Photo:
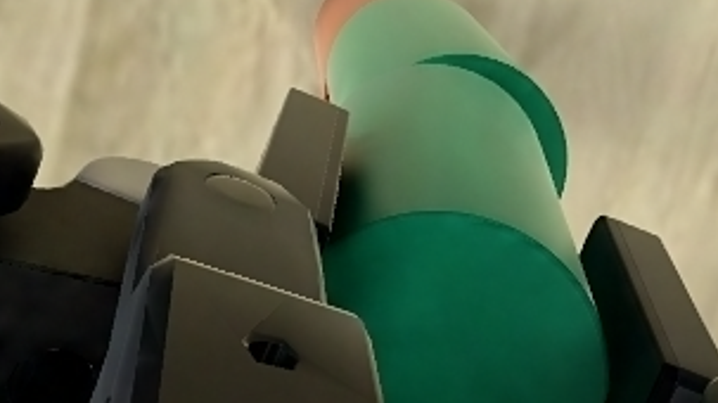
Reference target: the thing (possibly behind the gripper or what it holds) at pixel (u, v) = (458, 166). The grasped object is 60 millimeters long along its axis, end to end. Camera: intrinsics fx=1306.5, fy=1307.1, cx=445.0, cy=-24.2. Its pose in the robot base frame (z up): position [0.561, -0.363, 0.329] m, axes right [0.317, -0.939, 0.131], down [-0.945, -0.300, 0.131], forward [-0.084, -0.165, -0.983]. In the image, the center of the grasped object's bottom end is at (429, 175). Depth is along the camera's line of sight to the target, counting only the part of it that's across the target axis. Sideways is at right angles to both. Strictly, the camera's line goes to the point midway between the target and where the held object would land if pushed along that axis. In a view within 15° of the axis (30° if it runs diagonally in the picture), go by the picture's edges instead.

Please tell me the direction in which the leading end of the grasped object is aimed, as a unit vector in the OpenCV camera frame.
[-0.02, -0.14, 0.99]
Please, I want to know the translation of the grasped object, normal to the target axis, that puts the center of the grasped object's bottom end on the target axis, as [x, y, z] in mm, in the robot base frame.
[1.8, -3.6, 0.0]
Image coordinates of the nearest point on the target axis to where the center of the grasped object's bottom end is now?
(460, 169)
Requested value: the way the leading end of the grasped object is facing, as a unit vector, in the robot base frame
[0.04, -0.10, -0.99]
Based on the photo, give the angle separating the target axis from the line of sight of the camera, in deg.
18°
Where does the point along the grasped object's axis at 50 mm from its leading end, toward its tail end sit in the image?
(434, 335)
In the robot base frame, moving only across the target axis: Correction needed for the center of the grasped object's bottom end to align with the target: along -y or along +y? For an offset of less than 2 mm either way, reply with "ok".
-y
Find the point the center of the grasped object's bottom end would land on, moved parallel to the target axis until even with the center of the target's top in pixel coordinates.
(427, 171)
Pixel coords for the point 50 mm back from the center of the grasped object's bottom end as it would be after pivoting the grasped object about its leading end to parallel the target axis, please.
(495, 329)
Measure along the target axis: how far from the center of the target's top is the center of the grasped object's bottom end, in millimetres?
2 mm
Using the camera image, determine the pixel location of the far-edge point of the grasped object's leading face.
(476, 274)
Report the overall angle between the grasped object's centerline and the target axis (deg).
6°
